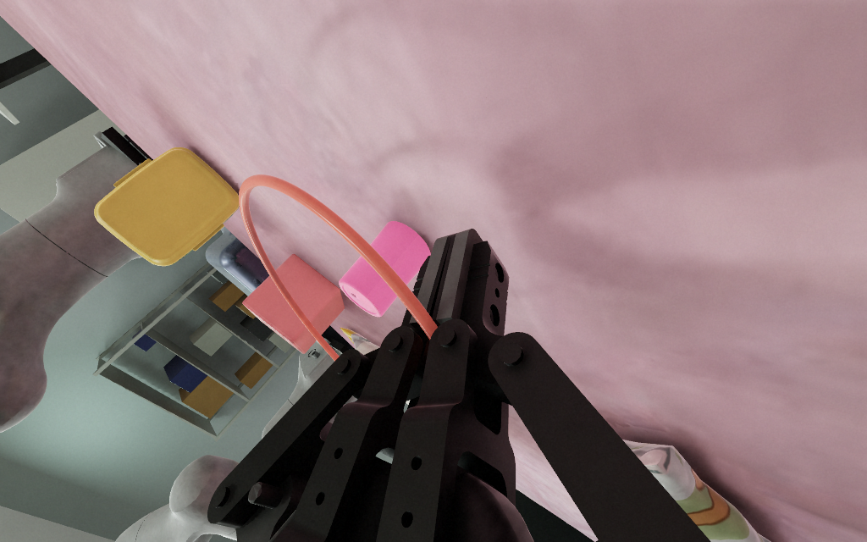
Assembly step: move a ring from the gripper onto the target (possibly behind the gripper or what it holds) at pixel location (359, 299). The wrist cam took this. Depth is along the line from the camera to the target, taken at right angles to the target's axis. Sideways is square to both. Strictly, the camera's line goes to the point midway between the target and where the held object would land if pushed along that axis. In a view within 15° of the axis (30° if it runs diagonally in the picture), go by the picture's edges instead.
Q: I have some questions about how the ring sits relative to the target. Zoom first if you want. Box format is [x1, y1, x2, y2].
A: [230, 2, 770, 542]
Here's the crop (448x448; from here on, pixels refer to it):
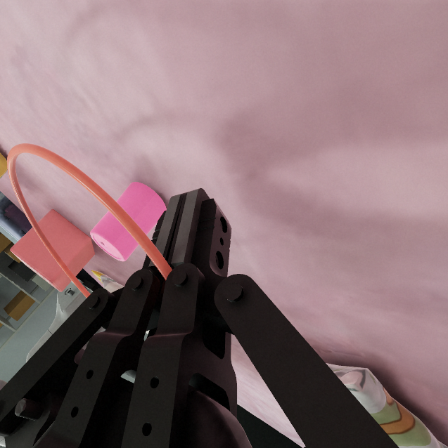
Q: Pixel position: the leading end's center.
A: x=100, y=267
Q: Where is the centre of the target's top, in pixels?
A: x=107, y=247
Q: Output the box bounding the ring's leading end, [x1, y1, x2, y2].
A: [12, 141, 209, 368]
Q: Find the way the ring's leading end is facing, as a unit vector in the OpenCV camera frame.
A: [0.65, -0.57, 0.50]
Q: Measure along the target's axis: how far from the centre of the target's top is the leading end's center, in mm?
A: 14 mm
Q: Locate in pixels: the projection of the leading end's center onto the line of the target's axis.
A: x=91, y=265
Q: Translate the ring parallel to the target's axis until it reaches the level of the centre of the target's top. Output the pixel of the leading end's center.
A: x=117, y=247
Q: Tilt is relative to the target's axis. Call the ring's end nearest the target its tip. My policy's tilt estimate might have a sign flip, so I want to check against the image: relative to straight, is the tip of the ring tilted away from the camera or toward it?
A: The tip is tilted away from the camera.
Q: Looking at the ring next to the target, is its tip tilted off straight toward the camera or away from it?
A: Its tip is tilted off away from the camera.
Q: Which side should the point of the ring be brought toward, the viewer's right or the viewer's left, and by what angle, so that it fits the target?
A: The viewer's left, 9.9°
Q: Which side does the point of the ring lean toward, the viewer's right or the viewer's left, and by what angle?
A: The viewer's right, 9.9°
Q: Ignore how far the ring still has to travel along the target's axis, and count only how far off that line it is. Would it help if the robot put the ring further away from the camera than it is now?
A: Yes
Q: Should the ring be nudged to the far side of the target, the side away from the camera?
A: Yes
